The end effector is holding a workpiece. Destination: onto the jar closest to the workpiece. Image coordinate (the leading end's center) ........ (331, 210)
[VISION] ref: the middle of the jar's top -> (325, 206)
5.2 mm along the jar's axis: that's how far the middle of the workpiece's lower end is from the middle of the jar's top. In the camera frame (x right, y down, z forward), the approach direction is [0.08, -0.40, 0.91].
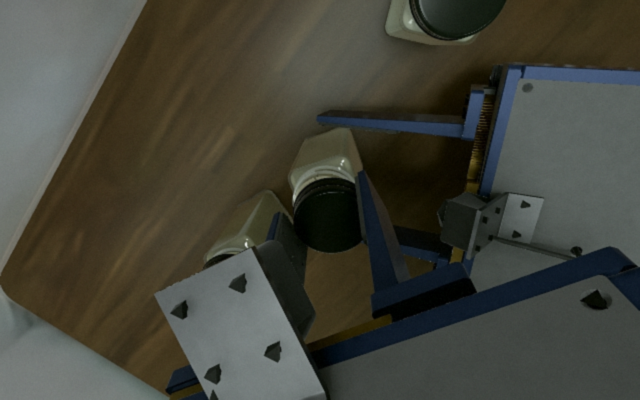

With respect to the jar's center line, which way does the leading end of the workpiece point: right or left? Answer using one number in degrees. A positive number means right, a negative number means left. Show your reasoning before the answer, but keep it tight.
Leading end at (331, 210)
10 mm back along its center line: (332, 221)
If it were straight, that would be at (330, 219)
The difference has a component of 1.8 px right
At about 1.94 px/mm, that's 1.8 / 1.94 = 0.9 mm
Its back end leans asin(0.9 / 10) = 5° that way, so its leading end points left
So: -5
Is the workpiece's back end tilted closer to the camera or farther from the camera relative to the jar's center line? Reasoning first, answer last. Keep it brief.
If it were straight, the workpiece would be seen about 26° from end-on
It's seen about 33° from end-on
Its back end leans 33 - 26 = 7° farther from the camera, so its leading end points closer to the camera
So: farther
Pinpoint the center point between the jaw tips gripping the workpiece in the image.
(329, 212)
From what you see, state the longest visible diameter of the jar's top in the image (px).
64
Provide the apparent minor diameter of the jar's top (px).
58
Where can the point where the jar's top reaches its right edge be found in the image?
(357, 210)
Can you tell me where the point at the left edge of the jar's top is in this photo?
(293, 201)
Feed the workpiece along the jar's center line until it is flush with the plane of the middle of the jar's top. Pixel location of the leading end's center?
(332, 206)
